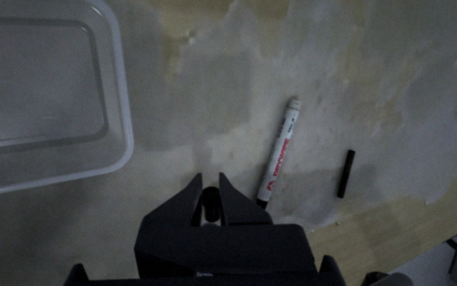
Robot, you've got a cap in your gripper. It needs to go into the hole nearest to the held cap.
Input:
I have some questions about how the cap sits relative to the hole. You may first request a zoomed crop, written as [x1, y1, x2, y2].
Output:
[150, 170, 250, 270]
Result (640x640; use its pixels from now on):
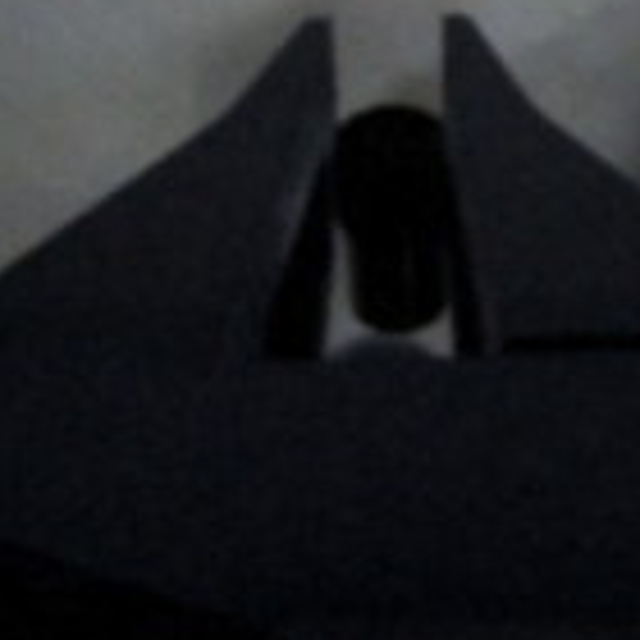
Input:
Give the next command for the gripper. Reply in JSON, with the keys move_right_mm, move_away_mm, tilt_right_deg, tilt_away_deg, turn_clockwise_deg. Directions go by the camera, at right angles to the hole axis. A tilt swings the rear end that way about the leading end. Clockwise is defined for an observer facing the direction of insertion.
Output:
{"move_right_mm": -0.3, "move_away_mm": 1.7, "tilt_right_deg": 8, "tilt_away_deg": 14, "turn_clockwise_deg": 0}
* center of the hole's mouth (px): (387, 365)
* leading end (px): (399, 300)
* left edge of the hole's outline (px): (336, 358)
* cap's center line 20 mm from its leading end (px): (392, 165)
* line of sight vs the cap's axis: 46 deg
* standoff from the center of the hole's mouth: 0.010 m
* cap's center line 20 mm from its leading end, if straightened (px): (421, 143)
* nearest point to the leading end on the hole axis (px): (398, 292)
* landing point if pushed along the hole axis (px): (388, 373)
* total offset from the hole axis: 0.002 m
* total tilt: 16 deg
